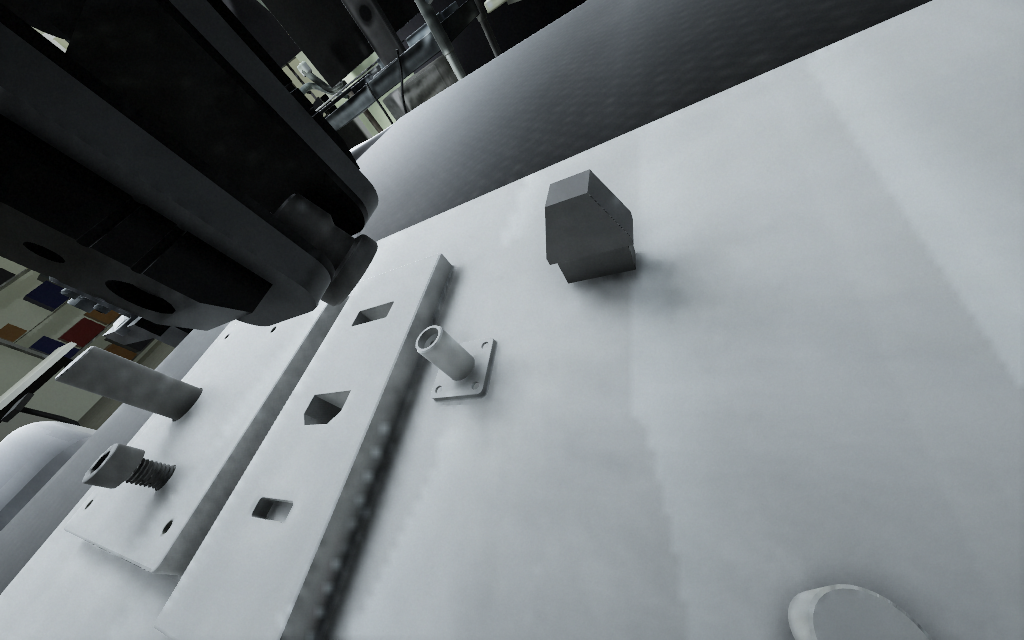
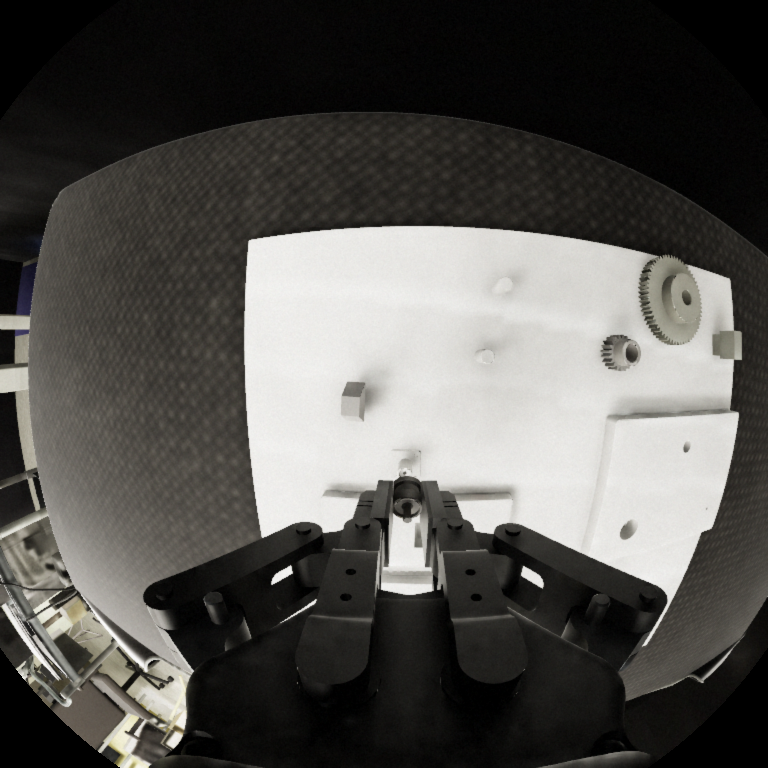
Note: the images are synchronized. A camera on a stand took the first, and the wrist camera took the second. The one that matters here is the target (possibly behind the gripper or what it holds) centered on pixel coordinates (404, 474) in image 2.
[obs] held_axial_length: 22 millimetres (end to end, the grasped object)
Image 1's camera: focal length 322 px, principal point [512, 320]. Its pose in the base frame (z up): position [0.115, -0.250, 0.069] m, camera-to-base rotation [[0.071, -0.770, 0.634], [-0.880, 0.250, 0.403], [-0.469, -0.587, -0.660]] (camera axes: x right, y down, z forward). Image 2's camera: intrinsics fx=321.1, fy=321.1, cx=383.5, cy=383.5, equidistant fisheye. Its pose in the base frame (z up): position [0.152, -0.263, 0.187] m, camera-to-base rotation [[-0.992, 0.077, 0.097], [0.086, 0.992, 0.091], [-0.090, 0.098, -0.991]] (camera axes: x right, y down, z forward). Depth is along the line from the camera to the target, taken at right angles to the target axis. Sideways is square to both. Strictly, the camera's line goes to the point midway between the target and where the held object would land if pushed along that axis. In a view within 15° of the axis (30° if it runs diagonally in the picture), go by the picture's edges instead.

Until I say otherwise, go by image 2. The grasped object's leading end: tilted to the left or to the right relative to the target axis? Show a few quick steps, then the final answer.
Leading end at [406, 487]
20 mm back along its center line: [407, 517]
If it were straight, that would be at [405, 506]
The difference has a component of 2.1 px to the right
At about 2.41 px/mm, that's 2.1 / 2.41 = 0.9 mm
Its rear end leans asin(0.9 / 20) = 3° that way, so its leading end points to the left
Answer: Left
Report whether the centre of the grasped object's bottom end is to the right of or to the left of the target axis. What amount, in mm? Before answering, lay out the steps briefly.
Leading end at [406, 487], target at [404, 474]
Gap along the axis ≈ 23.7 mm
Pushed straight on, it lands at [407, 469]
Its miss has a component of 2.9 px to the right
Scale that way ≈ 1.85 px/mm
Offset = 2.9 / 1.85 = 1.6 mm
Answer: 1.6 mm right
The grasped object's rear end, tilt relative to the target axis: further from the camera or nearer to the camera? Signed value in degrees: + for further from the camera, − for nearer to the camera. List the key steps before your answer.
If it were straight, the grasped object would be seen about 24° from end-on
It's seen about 40° from end-on
Its rear end leans 40 - 24 = 16° further from the camera, so its leading end points nearer to the camera
Answer: 16
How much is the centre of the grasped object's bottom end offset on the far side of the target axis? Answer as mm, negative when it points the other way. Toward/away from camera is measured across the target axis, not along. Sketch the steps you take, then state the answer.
Image 2: leading end at [406, 487], target at [404, 474]
Image 1: leading end at [357, 275], target at [427, 337]
Let g be the gap along the axis, d the offset away from image 2's camera, and s the offset to the right in image 2
s ≈ 1.6 mm
In image 2 it looks 6.1 mm out along the axis: 0.37 g + 0.93 d - 0.01 s = 6.1
In image 1 it looks 18.0 mm out along the axis: 0.83 g + 0.46 d - 0.31 s = 18.0
Solving: g = 23.9 mm, d = -2.9 mm
Answer: -2.9
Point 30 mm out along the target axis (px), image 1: [324, 249]
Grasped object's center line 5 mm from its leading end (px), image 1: [331, 259]
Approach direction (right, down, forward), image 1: [0.47, 0.59, 0.66]
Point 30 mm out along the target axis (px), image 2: [402, 498]
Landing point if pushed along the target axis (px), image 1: [434, 341]
